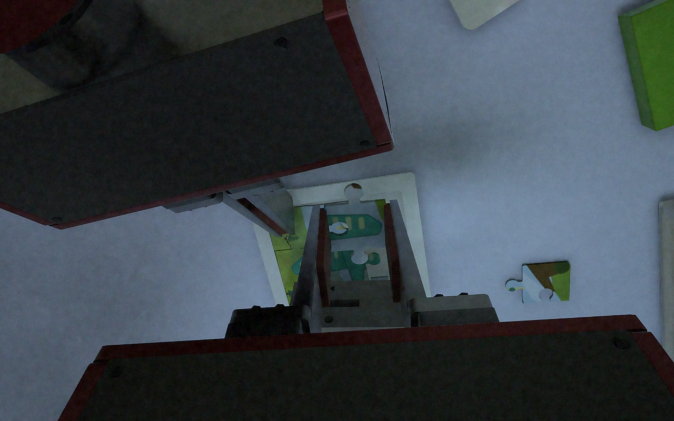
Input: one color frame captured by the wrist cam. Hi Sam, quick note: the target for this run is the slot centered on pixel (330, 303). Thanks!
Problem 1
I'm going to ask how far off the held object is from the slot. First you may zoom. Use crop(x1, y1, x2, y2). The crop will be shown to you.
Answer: crop(240, 90, 480, 330)
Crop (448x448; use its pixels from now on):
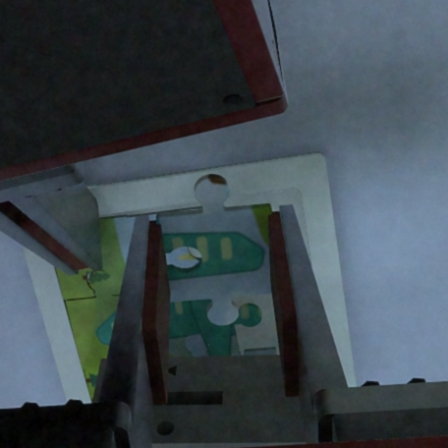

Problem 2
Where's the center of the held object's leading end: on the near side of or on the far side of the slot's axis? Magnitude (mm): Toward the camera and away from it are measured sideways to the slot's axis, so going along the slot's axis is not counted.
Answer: far side, 1 mm

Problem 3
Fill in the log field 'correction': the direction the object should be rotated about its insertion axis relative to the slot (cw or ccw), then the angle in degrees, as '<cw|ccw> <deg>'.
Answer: cw 6.1

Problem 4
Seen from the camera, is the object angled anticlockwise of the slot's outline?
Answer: Yes

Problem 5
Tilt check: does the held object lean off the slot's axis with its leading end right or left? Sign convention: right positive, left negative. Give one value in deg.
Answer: -1.3

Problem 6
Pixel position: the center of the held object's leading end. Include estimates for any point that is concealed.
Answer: [223, 322]

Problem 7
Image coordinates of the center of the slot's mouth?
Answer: [168, 398]

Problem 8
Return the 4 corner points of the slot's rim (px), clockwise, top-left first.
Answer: [117, 392], [223, 391], [222, 404], [114, 405]

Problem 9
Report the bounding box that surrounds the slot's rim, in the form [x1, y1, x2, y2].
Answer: [114, 391, 223, 405]

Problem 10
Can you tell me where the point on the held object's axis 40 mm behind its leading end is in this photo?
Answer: [213, 206]

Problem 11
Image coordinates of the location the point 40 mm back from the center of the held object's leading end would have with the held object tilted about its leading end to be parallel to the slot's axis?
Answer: [209, 205]

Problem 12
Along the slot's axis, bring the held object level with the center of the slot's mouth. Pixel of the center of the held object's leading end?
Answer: [231, 386]

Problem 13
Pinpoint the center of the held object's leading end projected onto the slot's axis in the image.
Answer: [156, 335]
